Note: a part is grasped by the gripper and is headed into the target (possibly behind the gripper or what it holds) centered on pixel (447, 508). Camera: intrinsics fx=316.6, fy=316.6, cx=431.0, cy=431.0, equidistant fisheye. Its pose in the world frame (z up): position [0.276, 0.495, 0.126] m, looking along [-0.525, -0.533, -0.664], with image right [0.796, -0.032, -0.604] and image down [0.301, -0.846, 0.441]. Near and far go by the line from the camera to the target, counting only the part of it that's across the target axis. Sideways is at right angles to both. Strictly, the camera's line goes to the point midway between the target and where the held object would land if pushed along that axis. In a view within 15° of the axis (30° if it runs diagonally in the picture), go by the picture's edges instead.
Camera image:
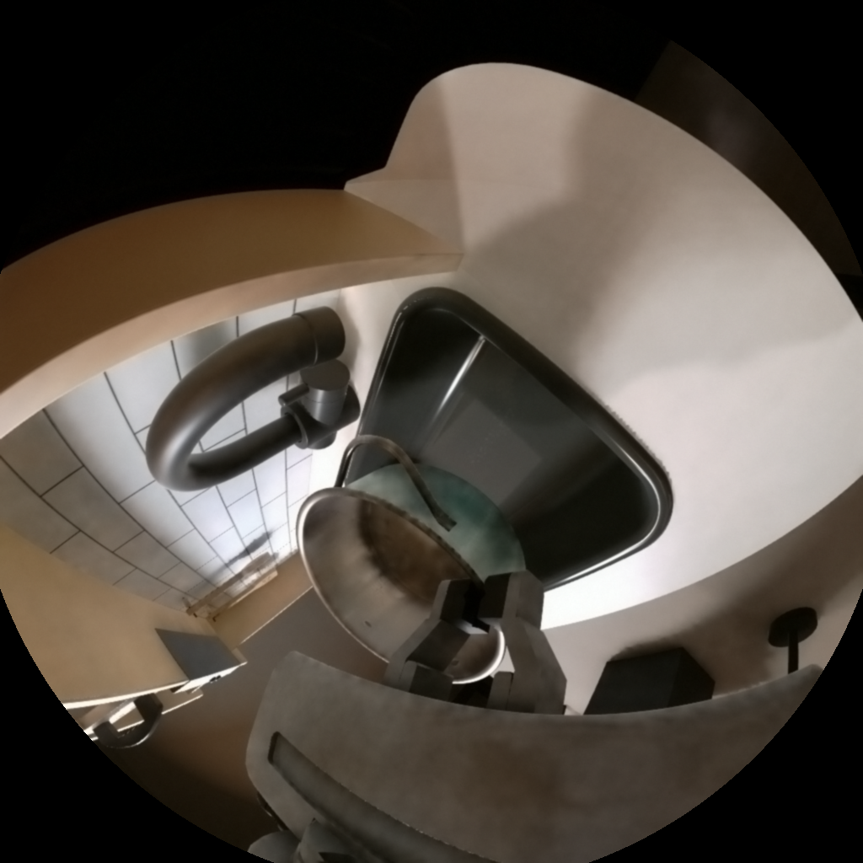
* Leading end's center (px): [436, 546]
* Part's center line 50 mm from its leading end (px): [384, 601]
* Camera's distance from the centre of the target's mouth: 21.3 cm
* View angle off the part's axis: 47°
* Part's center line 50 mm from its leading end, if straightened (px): [377, 607]
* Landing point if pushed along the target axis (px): [468, 512]
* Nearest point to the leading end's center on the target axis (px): [416, 539]
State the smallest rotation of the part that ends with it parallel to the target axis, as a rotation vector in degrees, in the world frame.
[13, -6, 0]
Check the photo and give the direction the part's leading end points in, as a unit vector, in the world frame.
[-0.11, -0.22, -0.97]
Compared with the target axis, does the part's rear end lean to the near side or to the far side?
Near side
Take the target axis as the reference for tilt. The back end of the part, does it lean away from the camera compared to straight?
No
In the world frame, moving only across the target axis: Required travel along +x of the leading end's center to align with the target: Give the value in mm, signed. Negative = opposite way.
-15.7
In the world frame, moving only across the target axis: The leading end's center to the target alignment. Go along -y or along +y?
-y
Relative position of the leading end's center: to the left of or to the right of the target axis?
Right
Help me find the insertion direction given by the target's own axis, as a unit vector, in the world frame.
[0.00, 0.00, -1.00]
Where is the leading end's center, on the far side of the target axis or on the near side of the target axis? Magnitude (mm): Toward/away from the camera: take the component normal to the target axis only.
Near side, 11.7 mm
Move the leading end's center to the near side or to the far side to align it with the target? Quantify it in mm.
Far side, 11.7 mm
